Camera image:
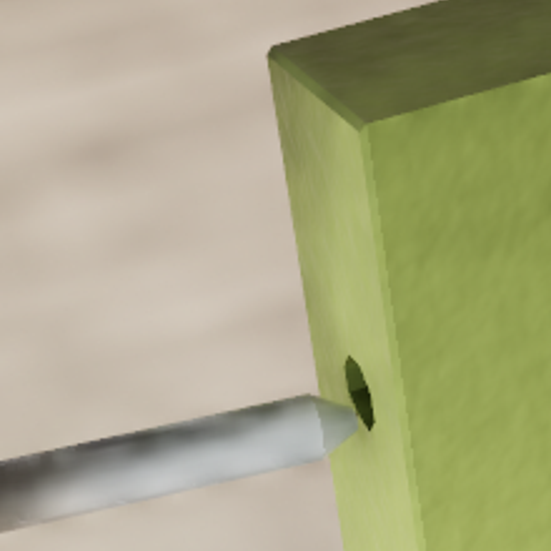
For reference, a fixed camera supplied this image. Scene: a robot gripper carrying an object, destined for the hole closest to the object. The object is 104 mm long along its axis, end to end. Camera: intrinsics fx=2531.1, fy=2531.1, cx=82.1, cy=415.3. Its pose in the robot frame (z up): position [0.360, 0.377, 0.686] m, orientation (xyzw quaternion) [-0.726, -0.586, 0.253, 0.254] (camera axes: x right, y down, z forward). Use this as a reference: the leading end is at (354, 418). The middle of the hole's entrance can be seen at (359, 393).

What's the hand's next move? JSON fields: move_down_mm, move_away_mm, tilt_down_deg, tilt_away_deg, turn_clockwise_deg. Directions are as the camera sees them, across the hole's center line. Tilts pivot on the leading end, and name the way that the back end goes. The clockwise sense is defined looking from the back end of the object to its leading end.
{"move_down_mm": -1.7, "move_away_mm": 1.3, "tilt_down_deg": 4, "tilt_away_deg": -3, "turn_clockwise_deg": 0}
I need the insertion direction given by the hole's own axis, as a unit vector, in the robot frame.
[-0.13, 0.99, 0.00]
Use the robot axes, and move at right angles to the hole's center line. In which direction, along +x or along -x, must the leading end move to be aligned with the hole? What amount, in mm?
2.1 mm -x
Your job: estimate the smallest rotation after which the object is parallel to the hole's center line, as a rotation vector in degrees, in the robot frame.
[0, 0, 5]
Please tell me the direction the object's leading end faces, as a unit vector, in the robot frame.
[-0.04, 1.00, 0.00]
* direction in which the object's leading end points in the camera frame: [0.97, -0.21, 0.10]
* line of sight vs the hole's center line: 75°
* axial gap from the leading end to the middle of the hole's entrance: 1.3 mm
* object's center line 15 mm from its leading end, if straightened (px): (168, 473)
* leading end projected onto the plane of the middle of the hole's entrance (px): (370, 413)
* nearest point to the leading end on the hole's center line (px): (343, 398)
